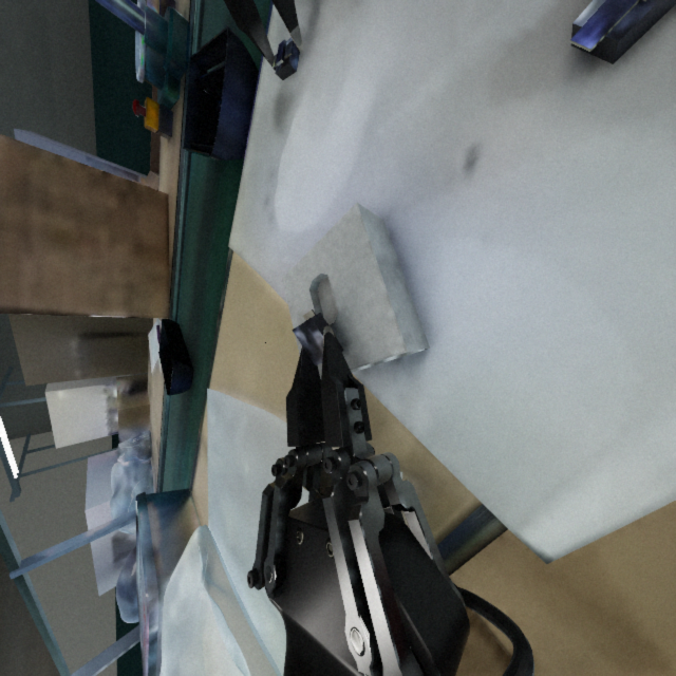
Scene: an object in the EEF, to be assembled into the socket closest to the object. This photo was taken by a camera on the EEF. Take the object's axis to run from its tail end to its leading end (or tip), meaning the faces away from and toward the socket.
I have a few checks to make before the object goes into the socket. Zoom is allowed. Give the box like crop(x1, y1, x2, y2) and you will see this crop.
crop(260, 220, 480, 440)
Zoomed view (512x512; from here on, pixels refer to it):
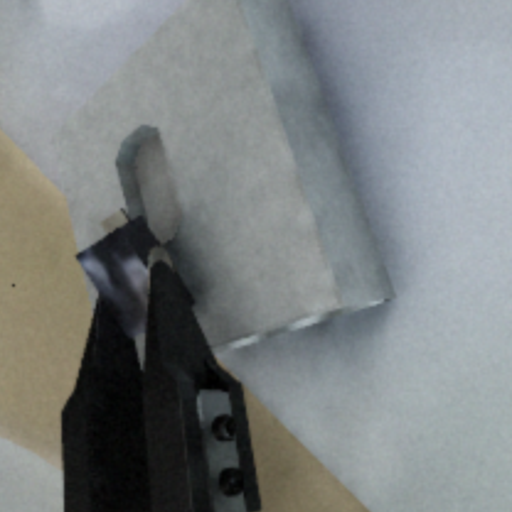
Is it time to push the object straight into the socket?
No. Tilt the object's tail end 22° toward the top of the picture and 13° further from the camera, pivoting on its leading end. Shift the object 21.7 mm toward the top of the picture and 10.8 mm further from the camera. Then slide it straight in.
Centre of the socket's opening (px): (146, 187)
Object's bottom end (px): (152, 266)
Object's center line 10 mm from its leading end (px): (130, 282)
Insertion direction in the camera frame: [0.69, -0.03, 0.72]
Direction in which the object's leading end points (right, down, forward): [0.50, -0.42, 0.76]
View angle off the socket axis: 48°
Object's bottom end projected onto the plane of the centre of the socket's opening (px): (169, 265)
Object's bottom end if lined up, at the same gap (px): (129, 185)
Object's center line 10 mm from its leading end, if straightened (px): (122, 266)
